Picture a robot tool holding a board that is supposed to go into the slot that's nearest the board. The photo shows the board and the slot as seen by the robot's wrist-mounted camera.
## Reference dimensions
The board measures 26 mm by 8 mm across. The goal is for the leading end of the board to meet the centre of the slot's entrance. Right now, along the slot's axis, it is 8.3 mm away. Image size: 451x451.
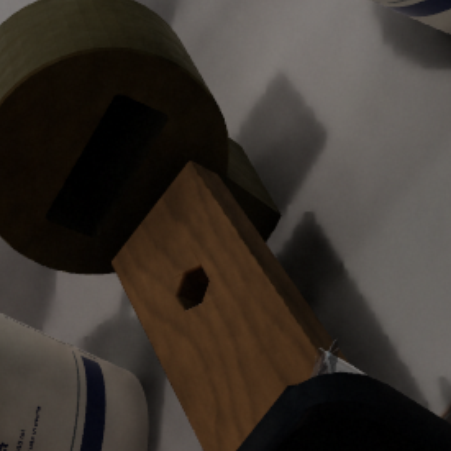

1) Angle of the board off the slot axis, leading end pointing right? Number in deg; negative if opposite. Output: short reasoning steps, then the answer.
Leading end at (163, 218)
50 mm back along its center line: (268, 396)
If it were straight, that would be at (228, 382)
The difference has a component of 34.3 px right
At about 6.49 px/mm, that's 34.3 / 6.49 = 5.3 mm
Its back end leans asin(5.3 / 50) = 6° that way, so its leading end points left
Answer: -6
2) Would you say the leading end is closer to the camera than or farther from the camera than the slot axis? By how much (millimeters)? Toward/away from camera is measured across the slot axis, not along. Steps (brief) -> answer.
Leading end at (163, 218), slot at (106, 167)
Gap along the axis ≈ 8.3 mm
Pushed straight in, it lands at (155, 197)
Its miss has a component of 44.3 px farther from the camera
Scale that way ≈ 4.41 px/mm
Offset = 44.3 / 4.41 = 10.0 mm
Answer: farther, 10.0 mm
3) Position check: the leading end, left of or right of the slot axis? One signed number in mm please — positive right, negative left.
+7.1
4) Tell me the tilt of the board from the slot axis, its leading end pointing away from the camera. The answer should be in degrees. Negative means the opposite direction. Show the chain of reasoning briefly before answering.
If it were straight, the board would be seen about 33° from end-on
It's seen about 40° from end-on
Its back end leans 40 - 33 = 7° farther from the camera, so its leading end points closer to the camera
Answer: -7
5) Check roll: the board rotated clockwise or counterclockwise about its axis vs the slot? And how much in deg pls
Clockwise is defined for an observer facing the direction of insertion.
clockwise, 7°
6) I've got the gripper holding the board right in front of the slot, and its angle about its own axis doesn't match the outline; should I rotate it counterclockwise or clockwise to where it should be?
Rotate it 7° counterclockwise.
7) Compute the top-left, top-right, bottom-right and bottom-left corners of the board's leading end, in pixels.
(188, 158), (219, 174), (140, 275), (108, 262)
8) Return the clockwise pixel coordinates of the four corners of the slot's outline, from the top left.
(116, 92), (170, 116), (96, 239), (43, 219)
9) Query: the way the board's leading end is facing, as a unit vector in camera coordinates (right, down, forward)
[-0.38, -0.51, 0.77]
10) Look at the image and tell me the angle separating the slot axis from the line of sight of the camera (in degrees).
29°
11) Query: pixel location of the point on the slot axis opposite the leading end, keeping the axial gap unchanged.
(113, 188)
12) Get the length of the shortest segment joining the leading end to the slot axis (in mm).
12.3 mm
